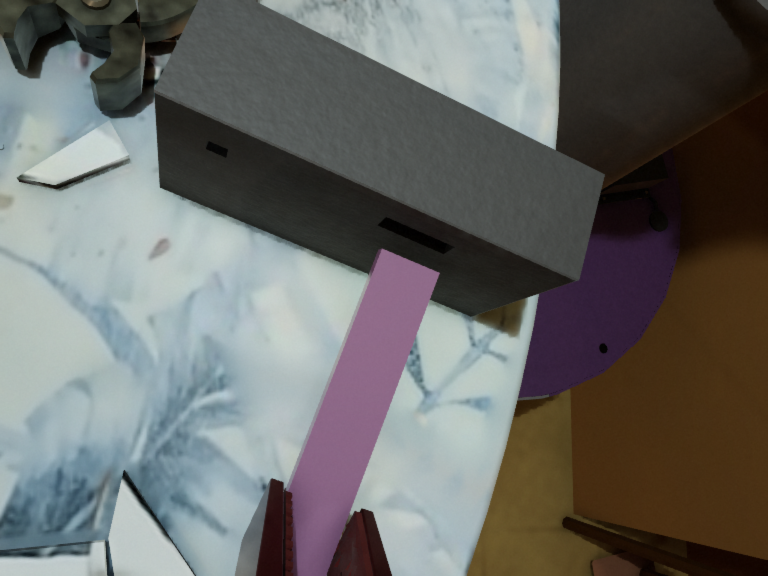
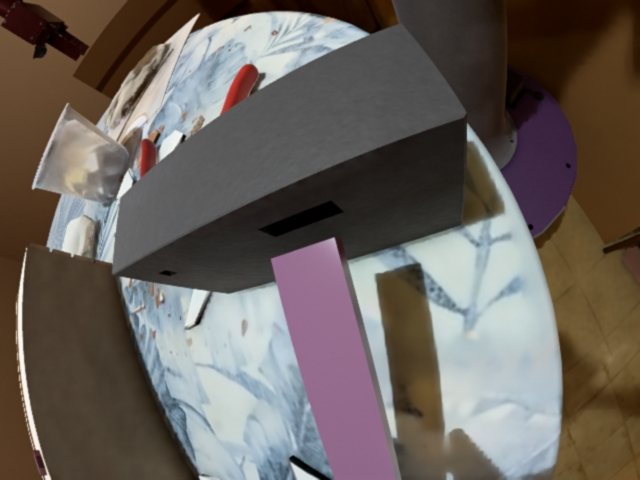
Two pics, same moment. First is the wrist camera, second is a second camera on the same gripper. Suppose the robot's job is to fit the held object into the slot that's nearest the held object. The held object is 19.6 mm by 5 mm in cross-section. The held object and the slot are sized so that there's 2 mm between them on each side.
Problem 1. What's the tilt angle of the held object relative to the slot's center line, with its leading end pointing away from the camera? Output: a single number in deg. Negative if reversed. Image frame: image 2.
-10

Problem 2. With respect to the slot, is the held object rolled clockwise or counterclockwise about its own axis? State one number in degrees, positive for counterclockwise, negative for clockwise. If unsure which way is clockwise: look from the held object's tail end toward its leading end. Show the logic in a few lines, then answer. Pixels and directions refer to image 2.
Across its leading end, its midline runs from (275, 258) to (337, 238)
Matched to the slot, that would run from (275, 258) to (338, 238)
So it's rolled about 0°
Answer: 0

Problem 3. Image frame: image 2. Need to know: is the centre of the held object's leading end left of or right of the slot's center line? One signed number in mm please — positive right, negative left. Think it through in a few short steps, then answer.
Leading end at (305, 248), slot at (300, 220)
Gap along the axis ≈ 8.7 mm
Pushed straight in, it lands at (300, 219)
Its miss has a component of 0.5 px right
Scale that way ≈ 3.56 px/mm
Offset = 0.5 / 3.56 = 0.1 mm
Answer: +0.1

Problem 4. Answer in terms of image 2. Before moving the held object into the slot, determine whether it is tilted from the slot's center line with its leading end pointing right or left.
left

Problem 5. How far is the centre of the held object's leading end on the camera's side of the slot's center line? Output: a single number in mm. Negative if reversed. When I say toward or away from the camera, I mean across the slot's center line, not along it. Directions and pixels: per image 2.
+0.5

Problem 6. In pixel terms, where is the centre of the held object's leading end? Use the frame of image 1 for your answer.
(409, 261)

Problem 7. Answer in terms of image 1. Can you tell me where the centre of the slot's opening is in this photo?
(415, 236)

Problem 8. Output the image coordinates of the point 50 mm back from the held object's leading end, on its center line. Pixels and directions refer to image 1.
(350, 415)

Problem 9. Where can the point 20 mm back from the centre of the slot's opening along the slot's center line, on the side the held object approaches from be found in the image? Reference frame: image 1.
(396, 294)

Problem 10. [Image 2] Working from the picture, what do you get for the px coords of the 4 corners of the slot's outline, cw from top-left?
(257, 229), (331, 200), (344, 211), (275, 237)

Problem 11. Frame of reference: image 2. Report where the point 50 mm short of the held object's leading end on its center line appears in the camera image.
(350, 419)

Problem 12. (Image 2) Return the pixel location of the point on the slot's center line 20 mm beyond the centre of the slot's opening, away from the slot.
(311, 290)

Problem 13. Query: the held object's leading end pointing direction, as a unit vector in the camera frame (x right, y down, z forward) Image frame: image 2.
[-0.25, -0.95, 0.17]

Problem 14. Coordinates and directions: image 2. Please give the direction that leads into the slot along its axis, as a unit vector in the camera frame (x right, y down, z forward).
[-0.17, -0.93, 0.34]

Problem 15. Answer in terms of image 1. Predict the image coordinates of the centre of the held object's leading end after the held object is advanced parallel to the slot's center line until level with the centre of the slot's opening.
(417, 236)
